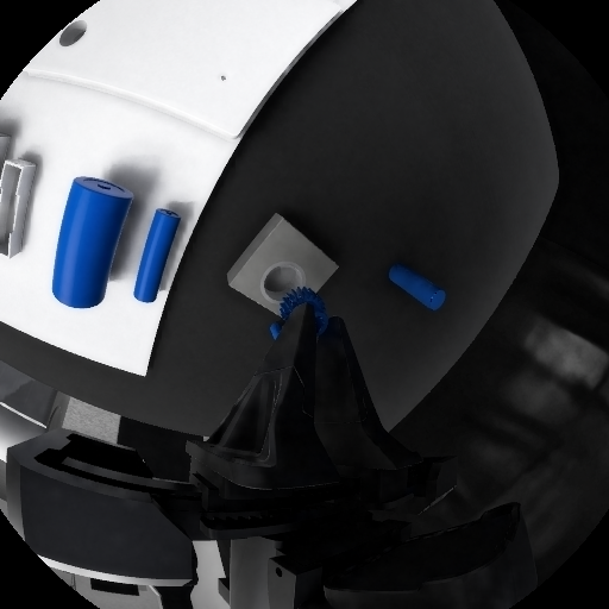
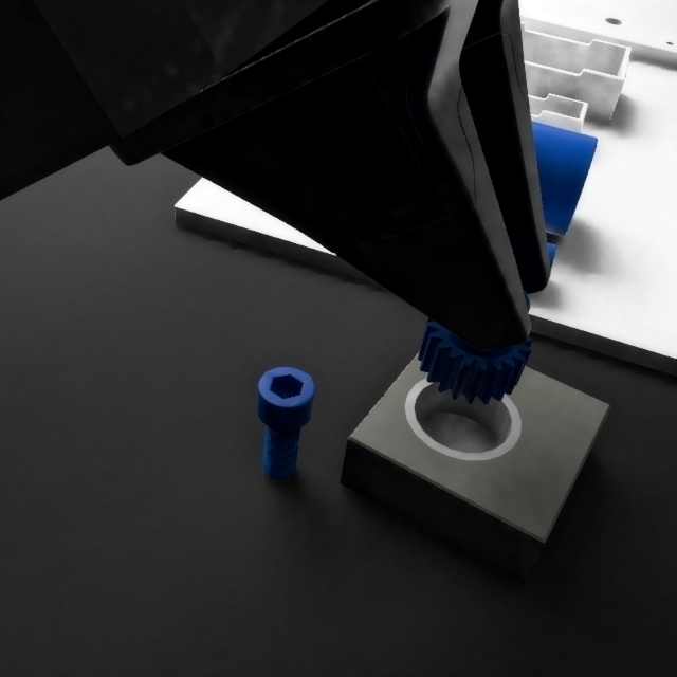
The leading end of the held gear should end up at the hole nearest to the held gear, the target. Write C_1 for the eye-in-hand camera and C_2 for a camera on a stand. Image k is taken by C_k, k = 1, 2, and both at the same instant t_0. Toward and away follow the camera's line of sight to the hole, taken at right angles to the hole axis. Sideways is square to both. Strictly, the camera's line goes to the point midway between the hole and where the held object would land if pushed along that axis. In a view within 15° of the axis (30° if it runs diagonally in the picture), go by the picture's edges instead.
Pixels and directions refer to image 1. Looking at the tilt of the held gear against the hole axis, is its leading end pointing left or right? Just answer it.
left

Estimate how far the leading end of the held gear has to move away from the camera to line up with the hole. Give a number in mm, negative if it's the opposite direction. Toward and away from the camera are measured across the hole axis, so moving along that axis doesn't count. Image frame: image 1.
-5.2

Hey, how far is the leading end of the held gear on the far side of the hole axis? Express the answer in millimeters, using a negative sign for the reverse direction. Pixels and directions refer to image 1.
+5.2

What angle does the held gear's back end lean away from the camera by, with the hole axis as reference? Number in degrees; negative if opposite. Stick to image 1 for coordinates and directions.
-0.3

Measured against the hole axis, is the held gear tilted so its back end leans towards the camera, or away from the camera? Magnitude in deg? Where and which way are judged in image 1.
towards, 0.3°
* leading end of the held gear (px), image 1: (299, 305)
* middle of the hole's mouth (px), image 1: (283, 283)
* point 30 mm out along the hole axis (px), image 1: (300, 309)
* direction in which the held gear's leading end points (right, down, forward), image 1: [-0.37, -0.46, 0.81]
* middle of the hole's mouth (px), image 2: (463, 414)
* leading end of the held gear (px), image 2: (467, 366)
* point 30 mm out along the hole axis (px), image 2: (493, 319)
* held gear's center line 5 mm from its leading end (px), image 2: (473, 349)
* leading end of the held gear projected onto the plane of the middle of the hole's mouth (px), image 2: (449, 425)
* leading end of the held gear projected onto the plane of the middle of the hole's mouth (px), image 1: (288, 289)

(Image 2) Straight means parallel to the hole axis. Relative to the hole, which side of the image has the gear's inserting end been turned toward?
Left

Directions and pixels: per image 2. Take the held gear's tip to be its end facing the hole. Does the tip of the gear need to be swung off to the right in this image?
Yes.
